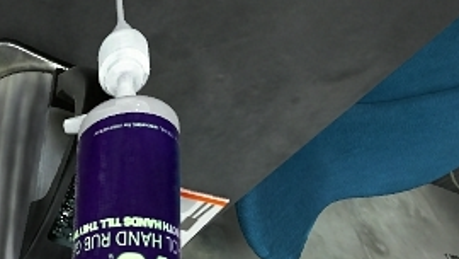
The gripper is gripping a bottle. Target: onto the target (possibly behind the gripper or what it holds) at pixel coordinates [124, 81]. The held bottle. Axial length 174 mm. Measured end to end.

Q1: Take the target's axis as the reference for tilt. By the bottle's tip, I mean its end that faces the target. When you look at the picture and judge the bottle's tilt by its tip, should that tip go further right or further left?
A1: The tip should go further left.
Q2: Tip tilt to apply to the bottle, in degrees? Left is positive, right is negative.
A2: +4°
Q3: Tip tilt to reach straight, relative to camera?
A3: 14° away from the camera.
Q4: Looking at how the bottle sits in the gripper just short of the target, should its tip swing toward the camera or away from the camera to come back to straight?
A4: Its tip should swing 14° away from the camera.
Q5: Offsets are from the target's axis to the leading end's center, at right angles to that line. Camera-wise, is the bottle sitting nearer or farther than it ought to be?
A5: farther
